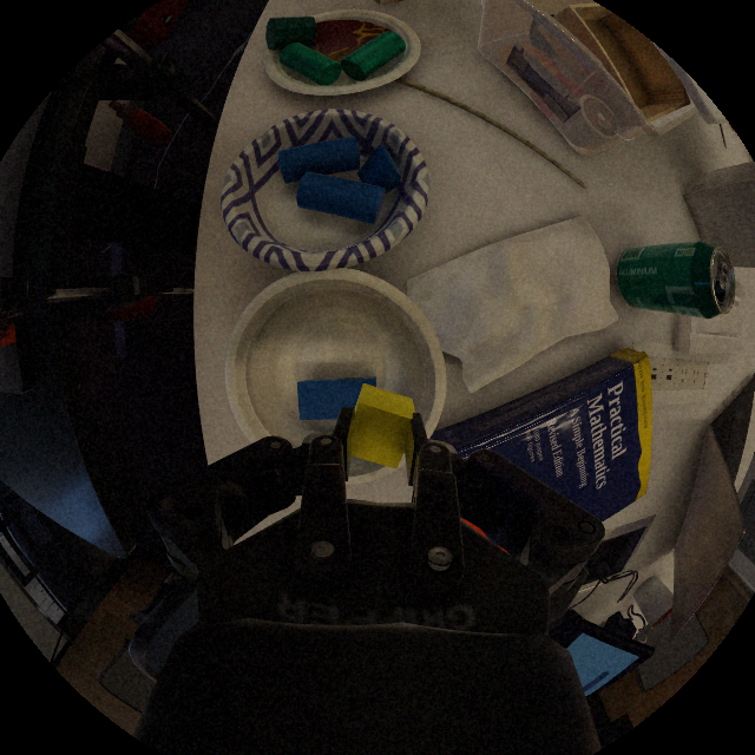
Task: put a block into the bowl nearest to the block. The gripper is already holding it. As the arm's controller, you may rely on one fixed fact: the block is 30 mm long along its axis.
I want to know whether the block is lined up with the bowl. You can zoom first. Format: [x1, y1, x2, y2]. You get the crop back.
[170, 120, 610, 560]
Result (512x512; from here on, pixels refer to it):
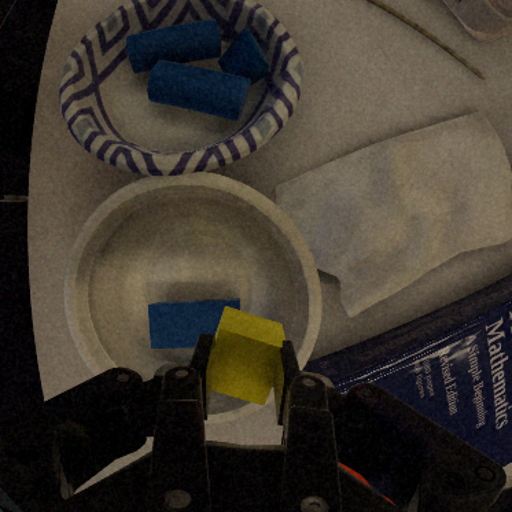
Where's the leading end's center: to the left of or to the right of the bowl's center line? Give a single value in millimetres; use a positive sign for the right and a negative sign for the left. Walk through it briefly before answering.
Leading end at (244, 340), bowl at (185, 311)
Gap along the axis ≈ 23.2 mm
Pushed straight in, it lands at (244, 325)
Its miss has a component of 60.8 px to the right
Scale that way ≈ 1.77 px/mm
Offset = 60.8 / 1.77 = 34.4 mm
Answer: 34.4
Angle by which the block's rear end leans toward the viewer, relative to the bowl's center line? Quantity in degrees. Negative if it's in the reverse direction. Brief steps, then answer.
If it were straight, the block would be seen about 22° from end-on
It's seen about 24° from end-on
Its rear end leans 24 - 22 = 2° away from the viewer, so its leading end points toward the viewer
Answer: -2
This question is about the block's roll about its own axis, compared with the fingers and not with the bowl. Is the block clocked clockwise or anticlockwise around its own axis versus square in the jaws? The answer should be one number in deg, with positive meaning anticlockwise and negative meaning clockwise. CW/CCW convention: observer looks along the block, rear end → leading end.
-15
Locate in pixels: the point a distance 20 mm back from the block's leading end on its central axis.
(243, 358)
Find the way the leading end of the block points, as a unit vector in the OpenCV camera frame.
[0.02, -0.29, 0.96]
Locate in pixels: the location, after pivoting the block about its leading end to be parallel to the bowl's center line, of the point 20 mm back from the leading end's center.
(244, 357)
